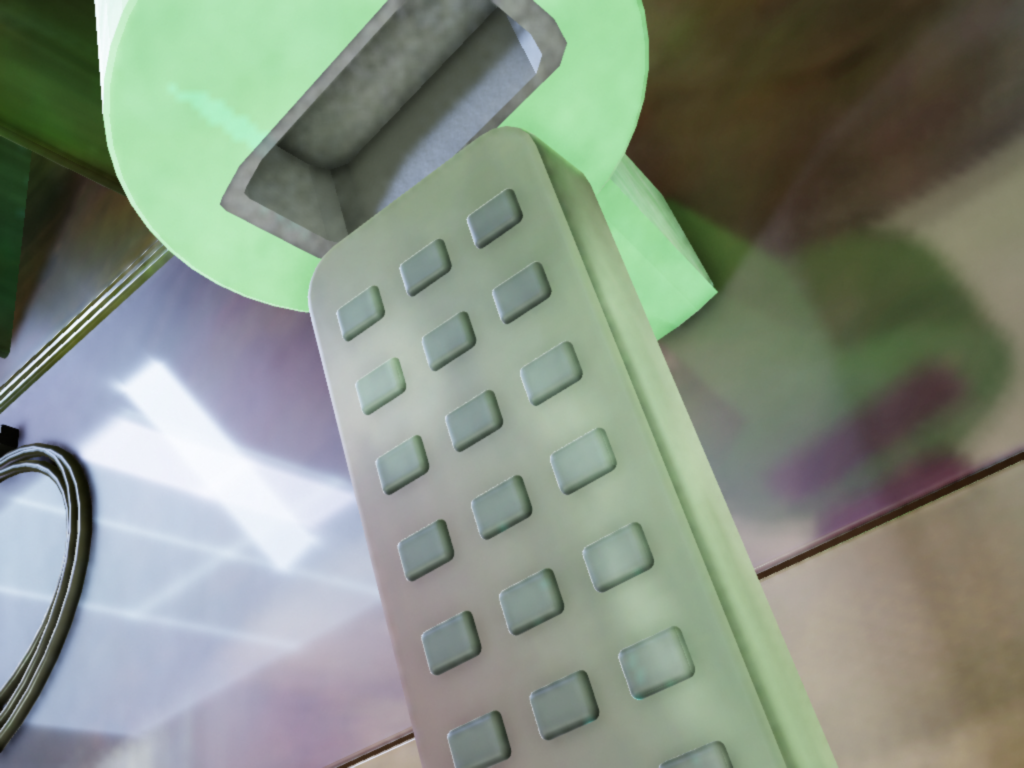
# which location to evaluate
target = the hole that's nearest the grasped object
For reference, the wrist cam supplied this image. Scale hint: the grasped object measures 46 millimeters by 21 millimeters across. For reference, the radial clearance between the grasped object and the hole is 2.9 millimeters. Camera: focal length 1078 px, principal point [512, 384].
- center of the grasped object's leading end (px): [439, 213]
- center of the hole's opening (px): [393, 123]
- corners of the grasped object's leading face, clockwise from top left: [310, 259], [501, 114], [568, 166], [386, 295]
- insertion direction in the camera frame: [-0.28, -0.74, 0.61]
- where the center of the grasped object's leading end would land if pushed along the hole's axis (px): [411, 137]
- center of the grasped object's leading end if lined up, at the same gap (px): [420, 198]
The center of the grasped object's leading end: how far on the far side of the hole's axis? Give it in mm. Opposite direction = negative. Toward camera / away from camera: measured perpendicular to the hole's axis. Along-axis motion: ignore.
4
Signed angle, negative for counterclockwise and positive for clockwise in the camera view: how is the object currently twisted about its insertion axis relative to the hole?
4°
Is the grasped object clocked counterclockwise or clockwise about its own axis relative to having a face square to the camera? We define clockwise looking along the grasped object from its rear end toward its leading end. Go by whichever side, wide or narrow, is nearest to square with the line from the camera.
counterclockwise
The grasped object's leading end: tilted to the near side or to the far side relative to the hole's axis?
near side
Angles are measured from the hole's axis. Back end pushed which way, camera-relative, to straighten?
Toward the camera.
